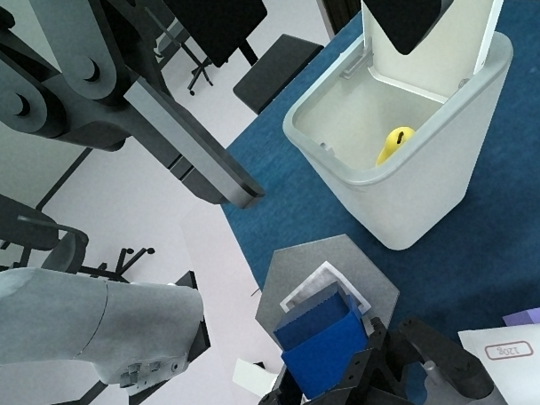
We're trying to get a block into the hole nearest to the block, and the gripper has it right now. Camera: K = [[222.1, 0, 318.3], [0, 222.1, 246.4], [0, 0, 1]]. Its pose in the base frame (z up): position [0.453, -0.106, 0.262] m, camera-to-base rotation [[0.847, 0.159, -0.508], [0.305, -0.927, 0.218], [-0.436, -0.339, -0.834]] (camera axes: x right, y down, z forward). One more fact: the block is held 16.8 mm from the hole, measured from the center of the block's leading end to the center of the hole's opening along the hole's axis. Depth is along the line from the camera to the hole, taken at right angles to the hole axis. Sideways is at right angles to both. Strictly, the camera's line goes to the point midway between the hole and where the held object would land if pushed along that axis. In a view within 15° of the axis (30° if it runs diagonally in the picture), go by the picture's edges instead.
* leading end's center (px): [327, 318]
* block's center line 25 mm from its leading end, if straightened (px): [323, 328]
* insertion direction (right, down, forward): [0.17, -0.03, 0.99]
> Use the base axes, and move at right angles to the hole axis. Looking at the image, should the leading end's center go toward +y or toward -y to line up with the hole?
+y
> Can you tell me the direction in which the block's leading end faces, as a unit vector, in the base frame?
[-0.44, 0.25, -0.86]
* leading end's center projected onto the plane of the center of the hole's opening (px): [329, 313]
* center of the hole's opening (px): [323, 305]
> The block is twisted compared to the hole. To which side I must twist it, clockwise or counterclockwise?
Counterclockwise
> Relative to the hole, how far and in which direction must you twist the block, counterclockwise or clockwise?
Twist it 10° counterclockwise.
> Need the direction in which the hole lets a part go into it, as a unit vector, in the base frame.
[-0.36, 0.29, -0.89]
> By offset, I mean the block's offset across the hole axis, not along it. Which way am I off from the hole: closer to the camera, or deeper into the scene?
Deeper into the scene.
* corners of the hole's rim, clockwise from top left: [283, 305], [327, 265], [364, 306], [318, 345]
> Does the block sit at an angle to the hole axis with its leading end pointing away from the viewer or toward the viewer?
away
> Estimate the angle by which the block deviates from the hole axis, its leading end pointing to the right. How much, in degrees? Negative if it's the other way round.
-4
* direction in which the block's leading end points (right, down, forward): [0.08, -0.01, 1.00]
